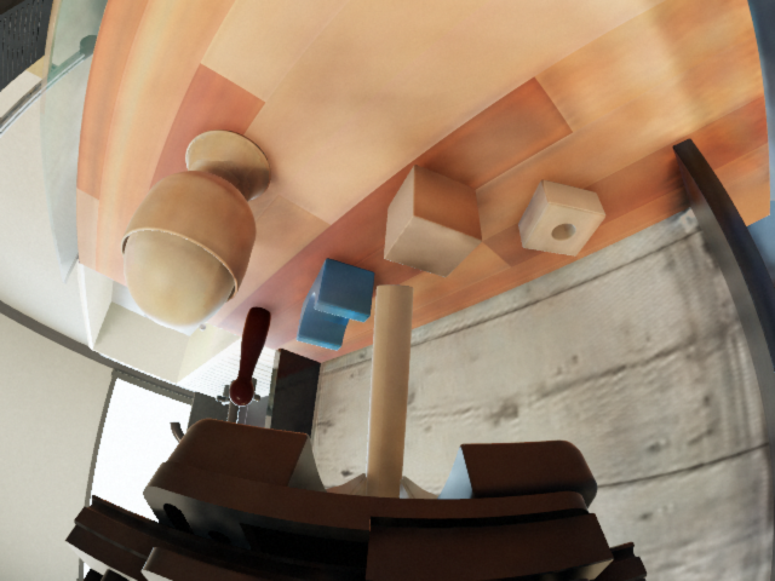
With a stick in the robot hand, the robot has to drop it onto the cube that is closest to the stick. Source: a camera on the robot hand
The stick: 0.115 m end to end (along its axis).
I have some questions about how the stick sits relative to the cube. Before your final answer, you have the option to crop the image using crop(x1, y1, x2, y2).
crop(320, 130, 610, 420)
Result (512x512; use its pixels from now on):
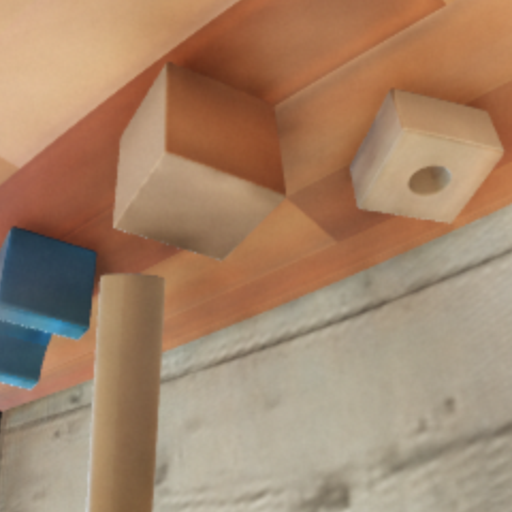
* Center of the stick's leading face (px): x=132, y=277
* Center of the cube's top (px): x=197, y=213
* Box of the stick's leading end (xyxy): [100, 272, 165, 282]
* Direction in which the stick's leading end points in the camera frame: [0.05, -0.99, 0.13]
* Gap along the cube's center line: 6.7 mm
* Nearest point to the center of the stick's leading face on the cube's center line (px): x=197, y=237
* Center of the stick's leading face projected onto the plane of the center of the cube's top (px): x=134, y=254

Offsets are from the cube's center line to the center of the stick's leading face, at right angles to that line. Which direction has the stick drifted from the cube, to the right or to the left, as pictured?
It has drifted to the left.

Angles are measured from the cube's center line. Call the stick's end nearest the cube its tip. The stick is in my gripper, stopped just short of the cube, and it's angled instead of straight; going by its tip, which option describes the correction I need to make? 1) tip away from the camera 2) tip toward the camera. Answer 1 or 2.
1

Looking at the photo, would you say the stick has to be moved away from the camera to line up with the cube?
No

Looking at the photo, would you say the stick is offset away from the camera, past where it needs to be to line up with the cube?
Yes
